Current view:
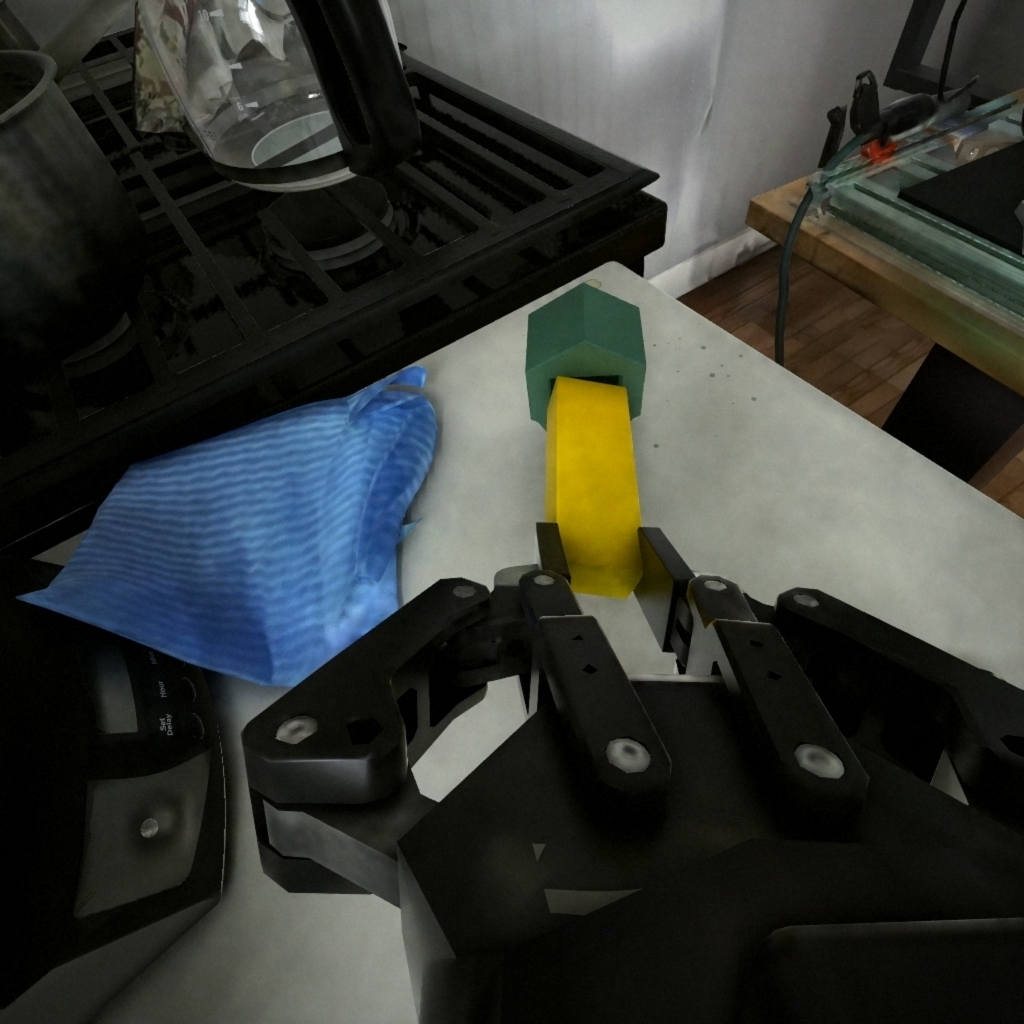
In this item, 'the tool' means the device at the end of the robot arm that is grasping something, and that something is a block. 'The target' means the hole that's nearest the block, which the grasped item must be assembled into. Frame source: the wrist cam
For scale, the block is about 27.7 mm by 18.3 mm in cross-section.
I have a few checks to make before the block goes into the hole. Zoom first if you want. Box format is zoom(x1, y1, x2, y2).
zoom(390, 290, 770, 670)
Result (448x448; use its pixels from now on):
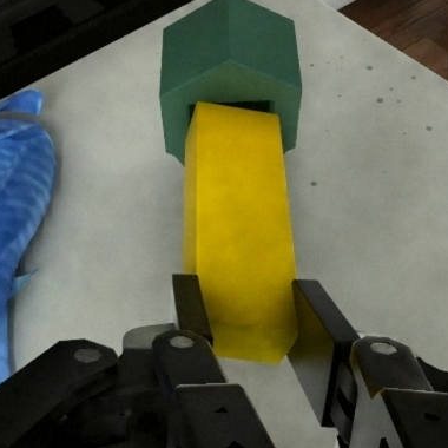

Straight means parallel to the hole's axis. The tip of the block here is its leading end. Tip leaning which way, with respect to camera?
Away from the camera.

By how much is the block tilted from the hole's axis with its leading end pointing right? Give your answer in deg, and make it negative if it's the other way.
0

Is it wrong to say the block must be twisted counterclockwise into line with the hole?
No

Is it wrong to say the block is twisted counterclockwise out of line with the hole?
Yes

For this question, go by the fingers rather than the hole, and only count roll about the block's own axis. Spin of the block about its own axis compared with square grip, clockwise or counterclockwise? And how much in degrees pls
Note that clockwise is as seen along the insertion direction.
clockwise, 7°

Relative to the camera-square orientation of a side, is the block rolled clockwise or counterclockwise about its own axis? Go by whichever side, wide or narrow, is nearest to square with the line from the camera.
clockwise

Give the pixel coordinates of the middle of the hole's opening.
(230, 123)

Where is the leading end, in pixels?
(230, 127)

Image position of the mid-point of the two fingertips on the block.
(241, 311)

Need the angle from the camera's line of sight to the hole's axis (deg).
44°

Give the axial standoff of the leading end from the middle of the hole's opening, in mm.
2.0 mm

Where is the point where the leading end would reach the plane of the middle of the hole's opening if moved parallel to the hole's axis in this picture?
(230, 123)

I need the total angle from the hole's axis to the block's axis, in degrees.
3°
